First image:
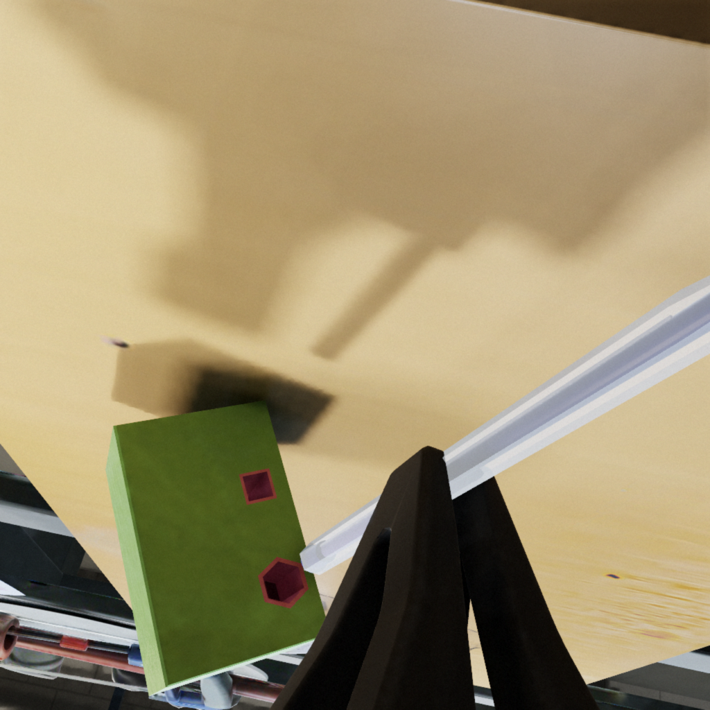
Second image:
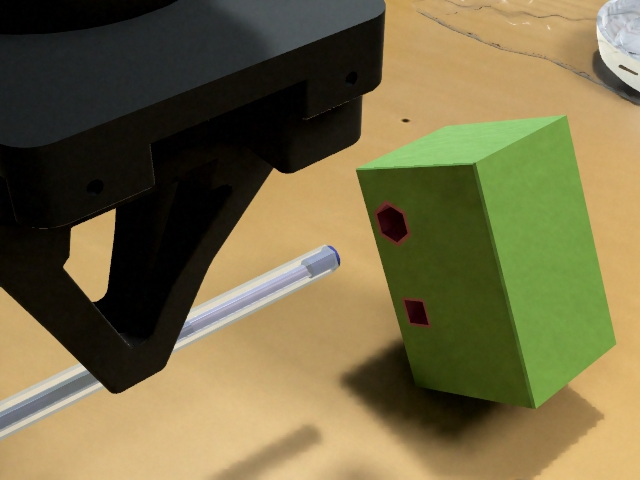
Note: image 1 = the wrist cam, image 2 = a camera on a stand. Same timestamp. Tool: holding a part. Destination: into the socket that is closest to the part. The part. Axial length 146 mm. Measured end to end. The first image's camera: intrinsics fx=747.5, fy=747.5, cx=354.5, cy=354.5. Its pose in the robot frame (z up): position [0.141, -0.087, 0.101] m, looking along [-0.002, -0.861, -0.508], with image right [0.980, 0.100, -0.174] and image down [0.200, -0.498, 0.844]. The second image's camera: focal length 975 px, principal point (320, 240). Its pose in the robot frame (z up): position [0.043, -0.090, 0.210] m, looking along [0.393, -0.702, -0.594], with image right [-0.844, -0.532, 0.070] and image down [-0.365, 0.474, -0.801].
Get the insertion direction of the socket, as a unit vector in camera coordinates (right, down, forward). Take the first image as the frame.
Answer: [-0.33, 0.44, 0.84]
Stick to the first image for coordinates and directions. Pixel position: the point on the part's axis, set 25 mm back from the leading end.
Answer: (353, 536)
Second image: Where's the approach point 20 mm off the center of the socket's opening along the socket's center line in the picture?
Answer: (341, 250)
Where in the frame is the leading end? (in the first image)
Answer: (313, 561)
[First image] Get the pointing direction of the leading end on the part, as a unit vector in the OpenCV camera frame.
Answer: [-0.40, 0.44, 0.80]
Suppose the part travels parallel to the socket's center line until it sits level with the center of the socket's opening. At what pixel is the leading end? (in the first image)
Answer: (290, 577)
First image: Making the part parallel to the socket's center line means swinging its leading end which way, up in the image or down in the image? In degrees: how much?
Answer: up, 1 degree
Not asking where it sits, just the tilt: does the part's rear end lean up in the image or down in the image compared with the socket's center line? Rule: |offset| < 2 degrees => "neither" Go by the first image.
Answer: neither
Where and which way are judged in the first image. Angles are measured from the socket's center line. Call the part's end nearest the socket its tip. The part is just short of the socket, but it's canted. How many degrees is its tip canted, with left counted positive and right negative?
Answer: +4°
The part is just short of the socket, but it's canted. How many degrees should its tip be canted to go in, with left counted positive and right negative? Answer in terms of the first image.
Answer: -4°
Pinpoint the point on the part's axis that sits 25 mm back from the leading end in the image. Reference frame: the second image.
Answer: (258, 291)
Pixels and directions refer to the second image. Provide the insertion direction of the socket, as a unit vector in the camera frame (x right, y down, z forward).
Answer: [0.72, -0.37, 0.59]
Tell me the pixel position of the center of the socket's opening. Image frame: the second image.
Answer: (392, 223)
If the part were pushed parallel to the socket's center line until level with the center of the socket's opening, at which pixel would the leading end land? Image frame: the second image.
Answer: (387, 225)
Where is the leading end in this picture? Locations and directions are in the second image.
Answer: (332, 254)
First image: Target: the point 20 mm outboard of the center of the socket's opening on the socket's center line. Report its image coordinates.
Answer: (303, 567)
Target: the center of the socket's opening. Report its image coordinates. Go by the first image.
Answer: (283, 582)
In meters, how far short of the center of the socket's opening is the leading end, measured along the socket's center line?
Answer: 0.0215 m
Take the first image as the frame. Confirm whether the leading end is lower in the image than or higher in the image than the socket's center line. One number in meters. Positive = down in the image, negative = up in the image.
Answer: -0.0013
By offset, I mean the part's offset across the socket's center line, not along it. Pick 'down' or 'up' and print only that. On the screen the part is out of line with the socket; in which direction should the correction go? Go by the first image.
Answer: down
